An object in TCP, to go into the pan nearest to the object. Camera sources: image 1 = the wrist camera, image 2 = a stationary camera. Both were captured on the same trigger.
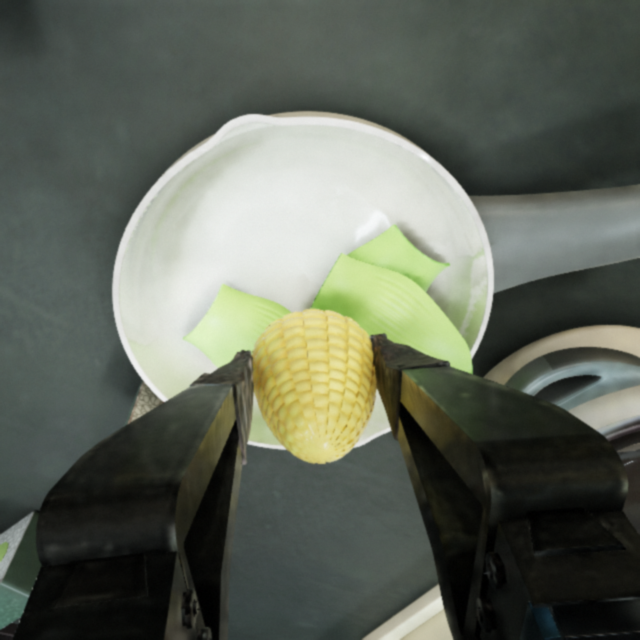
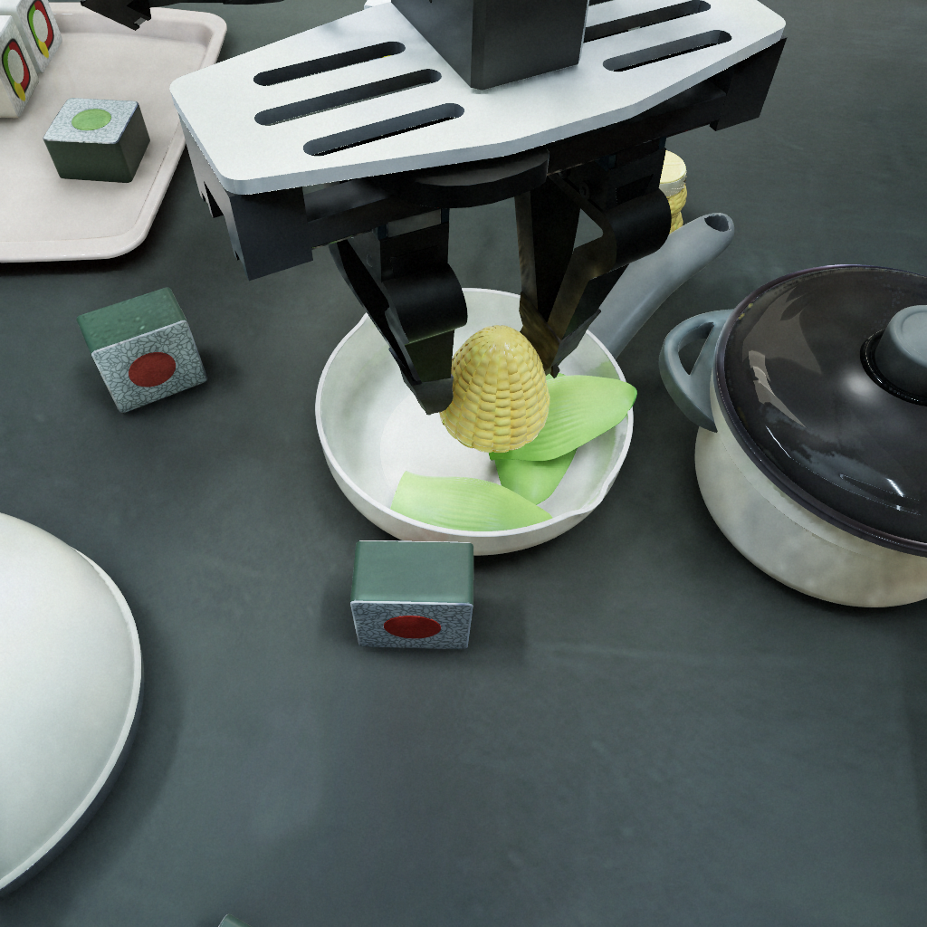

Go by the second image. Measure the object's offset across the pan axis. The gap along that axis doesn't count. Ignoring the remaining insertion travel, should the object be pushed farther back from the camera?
Yes.
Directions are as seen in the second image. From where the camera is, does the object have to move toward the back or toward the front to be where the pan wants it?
back
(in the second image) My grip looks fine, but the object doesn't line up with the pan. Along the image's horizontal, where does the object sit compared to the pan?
To the right of it.
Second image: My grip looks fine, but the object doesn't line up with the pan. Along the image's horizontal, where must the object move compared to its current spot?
To the left of it.
